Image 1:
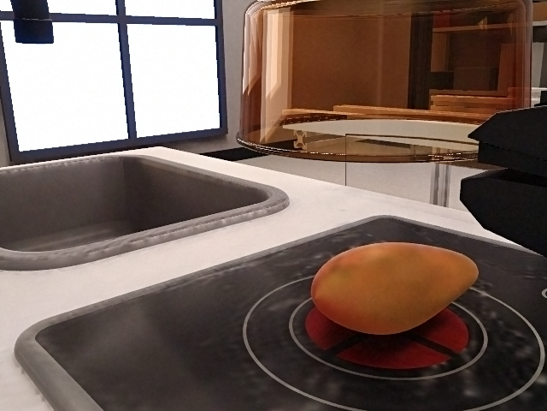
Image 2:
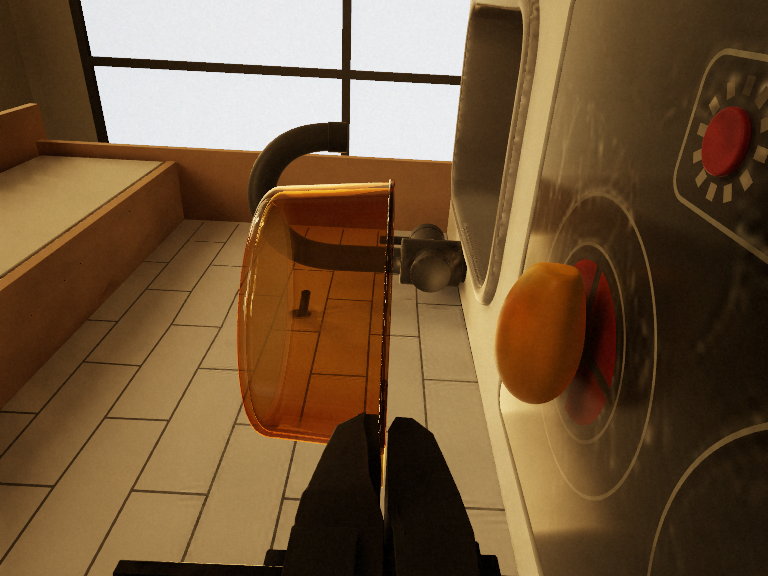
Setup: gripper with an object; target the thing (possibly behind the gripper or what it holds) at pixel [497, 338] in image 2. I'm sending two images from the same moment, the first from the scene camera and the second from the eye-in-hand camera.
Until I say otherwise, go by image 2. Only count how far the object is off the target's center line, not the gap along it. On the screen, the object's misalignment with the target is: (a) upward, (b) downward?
(a) upward
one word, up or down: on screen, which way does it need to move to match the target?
down
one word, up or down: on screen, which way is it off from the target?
up
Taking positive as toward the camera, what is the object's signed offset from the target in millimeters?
-5.0 mm
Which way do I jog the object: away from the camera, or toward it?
toward
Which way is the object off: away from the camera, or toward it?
away
